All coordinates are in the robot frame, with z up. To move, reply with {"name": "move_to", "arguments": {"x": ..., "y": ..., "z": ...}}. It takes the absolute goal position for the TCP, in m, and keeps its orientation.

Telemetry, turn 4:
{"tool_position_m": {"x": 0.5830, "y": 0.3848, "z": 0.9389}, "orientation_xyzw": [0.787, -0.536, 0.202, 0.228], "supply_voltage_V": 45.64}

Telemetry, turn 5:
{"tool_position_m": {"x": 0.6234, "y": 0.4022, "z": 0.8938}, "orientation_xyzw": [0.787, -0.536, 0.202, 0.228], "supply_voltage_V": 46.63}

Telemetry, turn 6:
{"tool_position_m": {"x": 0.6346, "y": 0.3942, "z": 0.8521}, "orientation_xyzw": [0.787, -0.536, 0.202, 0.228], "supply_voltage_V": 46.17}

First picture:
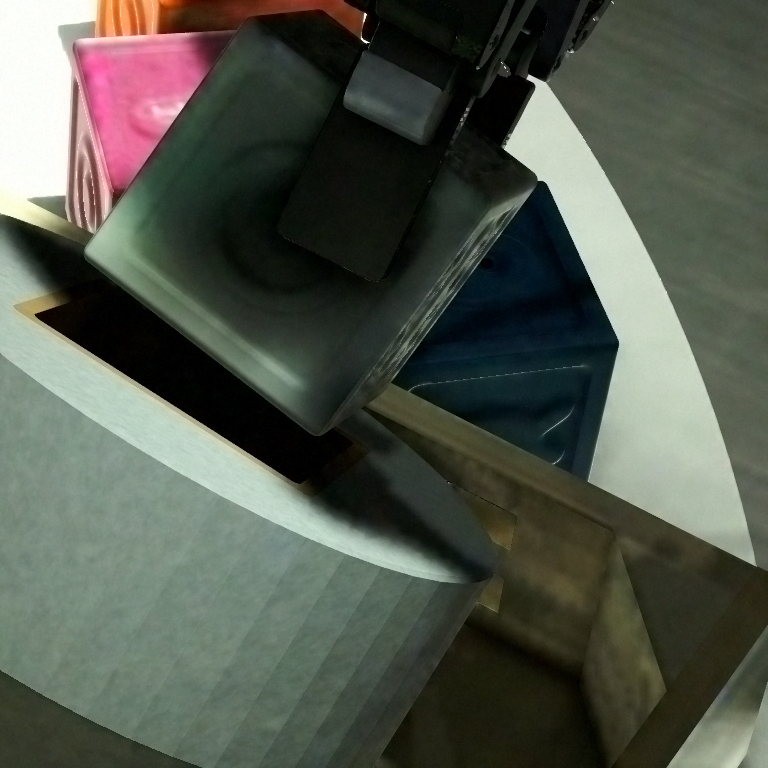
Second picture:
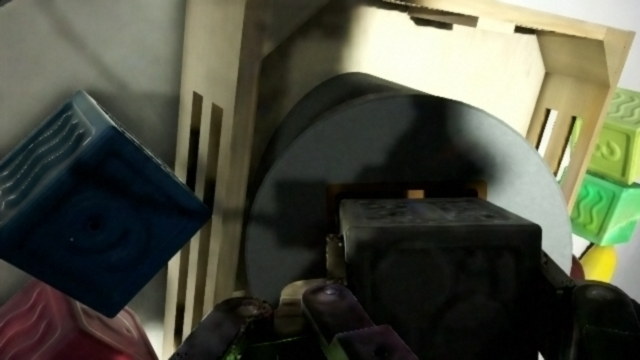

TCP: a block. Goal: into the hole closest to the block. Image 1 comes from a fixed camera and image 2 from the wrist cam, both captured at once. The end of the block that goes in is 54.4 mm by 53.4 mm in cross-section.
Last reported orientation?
[0.787, -0.536, 0.202, 0.228]
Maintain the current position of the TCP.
{"name": "move_to", "arguments": {"x": 0.6346, "y": 0.3942, "z": 0.8521}}
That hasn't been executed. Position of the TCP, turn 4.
{"x": 0.5830, "y": 0.3848, "z": 0.9389}
